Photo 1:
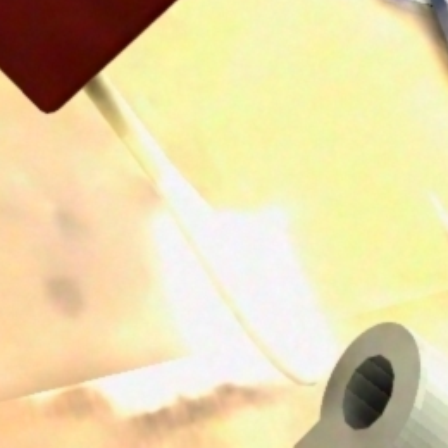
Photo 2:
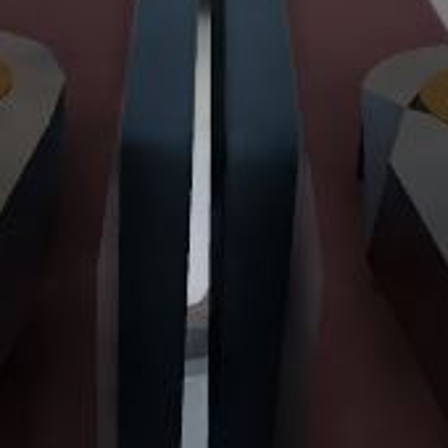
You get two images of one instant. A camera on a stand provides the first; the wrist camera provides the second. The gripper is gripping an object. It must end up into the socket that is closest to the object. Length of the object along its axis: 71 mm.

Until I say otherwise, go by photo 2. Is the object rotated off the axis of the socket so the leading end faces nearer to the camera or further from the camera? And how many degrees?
Further, 14°
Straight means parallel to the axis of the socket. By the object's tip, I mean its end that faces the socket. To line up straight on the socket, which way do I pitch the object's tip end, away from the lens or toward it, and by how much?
Toward the lens, 14°
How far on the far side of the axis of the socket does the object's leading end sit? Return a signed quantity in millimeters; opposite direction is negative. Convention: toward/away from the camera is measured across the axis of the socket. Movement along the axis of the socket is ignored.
2.8
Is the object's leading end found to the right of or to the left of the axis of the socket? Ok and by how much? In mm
Right, 0.3 mm
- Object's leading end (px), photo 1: (315, 380)
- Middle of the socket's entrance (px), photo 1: (367, 391)
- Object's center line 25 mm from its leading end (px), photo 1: (143, 149)
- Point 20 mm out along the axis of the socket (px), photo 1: (182, 248)
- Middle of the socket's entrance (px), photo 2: (189, 343)
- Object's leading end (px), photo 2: (188, 301)
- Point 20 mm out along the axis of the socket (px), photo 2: (171, 165)
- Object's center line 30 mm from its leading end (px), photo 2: (199, 57)
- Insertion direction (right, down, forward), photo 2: [0.10, 0.92, 0.37]
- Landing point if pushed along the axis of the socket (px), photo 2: (191, 329)
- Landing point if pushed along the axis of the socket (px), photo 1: (344, 403)
